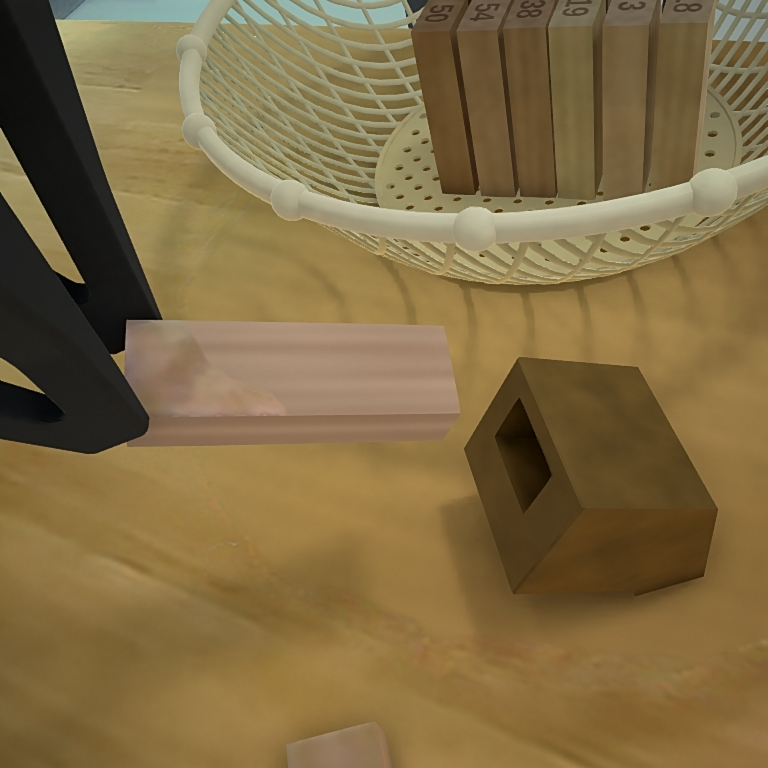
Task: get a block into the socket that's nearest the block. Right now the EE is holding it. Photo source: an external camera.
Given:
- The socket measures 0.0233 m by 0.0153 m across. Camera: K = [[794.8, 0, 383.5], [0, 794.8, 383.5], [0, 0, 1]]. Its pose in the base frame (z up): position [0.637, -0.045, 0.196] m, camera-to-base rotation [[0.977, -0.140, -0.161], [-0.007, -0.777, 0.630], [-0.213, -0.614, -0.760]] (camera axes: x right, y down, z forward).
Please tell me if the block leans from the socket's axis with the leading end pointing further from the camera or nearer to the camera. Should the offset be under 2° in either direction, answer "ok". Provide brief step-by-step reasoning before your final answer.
If it were straight, the block would be seen about 65° from end-on
It's seen about 70° from end-on
Its back end leans 70 - 65 = 5° further from the camera, so its leading end points nearer to the camera
Final answer: Nearer

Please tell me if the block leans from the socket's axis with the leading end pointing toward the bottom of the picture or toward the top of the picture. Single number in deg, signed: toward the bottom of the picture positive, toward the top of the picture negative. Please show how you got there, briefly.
Leading end at (443, 383)
50 mm back along its center line: (209, 383)
If it were straight, that would be at (212, 367)
The difference has a component of 15.8 px toward the bottom of the picture
At about 5.03 px/mm, that's 15.8 / 5.03 = 3.1 mm
Its back end leans asin(3.1 / 50) = 4° that way, so its leading end points toward the top of the picture
Final answer: -4

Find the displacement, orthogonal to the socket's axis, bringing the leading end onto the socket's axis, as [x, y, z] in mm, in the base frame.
[-5.1, -9.5, -11.6]

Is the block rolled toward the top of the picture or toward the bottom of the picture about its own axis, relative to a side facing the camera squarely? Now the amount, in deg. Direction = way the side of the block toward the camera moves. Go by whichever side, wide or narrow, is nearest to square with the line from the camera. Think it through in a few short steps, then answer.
Across its leading end, its midline runs from (436, 341) to (452, 427)
Square to the camera, that would run from (443, 334) to (444, 432)
So it's rolled about 28° toward the top of the picture
Final answer: 28° up

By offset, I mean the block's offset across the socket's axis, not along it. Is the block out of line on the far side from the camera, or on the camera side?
On the camera side, 4.6 mm.

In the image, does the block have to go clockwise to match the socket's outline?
No.

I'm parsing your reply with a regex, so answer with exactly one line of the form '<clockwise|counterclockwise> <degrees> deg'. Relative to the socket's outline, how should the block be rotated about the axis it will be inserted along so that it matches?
counterclockwise 14 deg

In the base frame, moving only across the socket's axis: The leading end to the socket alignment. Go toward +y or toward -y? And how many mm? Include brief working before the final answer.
Move toward the bottom of the picture ≈ 15.2 mm, along [-0.18, -0.80, -0.57]
Move further from the camera ≈ 4.6 mm, along [-0.50, 0.58, -0.64]
y: 15.2 × -0.8 + 4.6 × 0.58 = -9.5 mm
Final answer: 9.5 mm -y

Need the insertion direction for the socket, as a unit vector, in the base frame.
[0.84, 0.17, -0.51]

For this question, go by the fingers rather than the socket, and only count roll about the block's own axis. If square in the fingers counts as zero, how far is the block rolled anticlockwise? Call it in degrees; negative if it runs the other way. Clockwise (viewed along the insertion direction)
-8
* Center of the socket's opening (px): (521, 454)
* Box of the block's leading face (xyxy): [427, 325, 462, 440]
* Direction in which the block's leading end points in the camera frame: [0.96, 0.00, 0.27]
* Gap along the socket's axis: 22.9 mm
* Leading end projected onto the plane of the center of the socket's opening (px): (534, 389)
